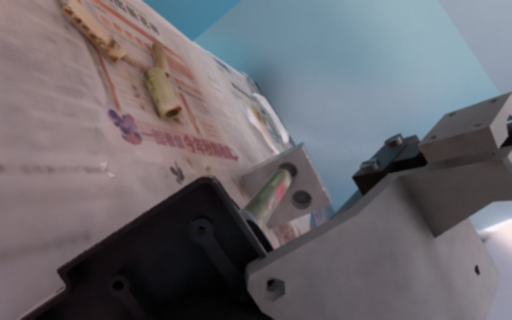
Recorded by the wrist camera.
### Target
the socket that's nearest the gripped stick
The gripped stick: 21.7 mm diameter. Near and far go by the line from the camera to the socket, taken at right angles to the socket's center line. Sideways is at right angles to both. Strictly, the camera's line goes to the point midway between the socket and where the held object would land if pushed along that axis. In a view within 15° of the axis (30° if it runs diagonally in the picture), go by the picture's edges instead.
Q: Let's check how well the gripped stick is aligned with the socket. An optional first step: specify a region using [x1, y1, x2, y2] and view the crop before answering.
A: [250, 120, 350, 220]
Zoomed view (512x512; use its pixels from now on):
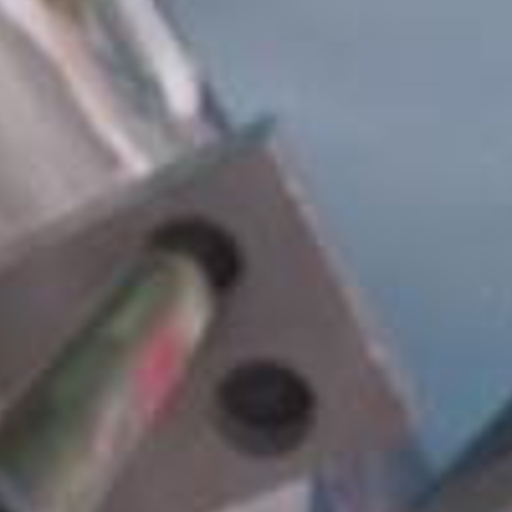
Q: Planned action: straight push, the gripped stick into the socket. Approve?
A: Not yet. Swing the gripped stick's tail end 5° right and 8° towards the camera, pivoting on its leading end. Move the gripped stick 2.4 mm right and 3.9 mm towards the camera. Then guide it straight in.
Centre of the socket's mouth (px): [188, 267]
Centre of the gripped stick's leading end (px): [163, 296]
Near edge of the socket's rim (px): [209, 219]
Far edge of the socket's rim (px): [168, 313]
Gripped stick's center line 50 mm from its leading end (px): [95, 392]
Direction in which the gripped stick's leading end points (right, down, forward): [0.33, -0.28, 0.90]
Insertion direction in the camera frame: [0.21, -0.20, 0.96]
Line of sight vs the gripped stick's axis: 25°
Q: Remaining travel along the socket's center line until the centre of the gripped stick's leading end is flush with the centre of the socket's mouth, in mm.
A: Unclear at this size: probably 6 to 38 mm. A closer look would help.
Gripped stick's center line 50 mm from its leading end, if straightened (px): [129, 371]
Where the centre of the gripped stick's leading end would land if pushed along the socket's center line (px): [172, 278]
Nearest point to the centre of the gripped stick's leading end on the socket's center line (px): [181, 285]
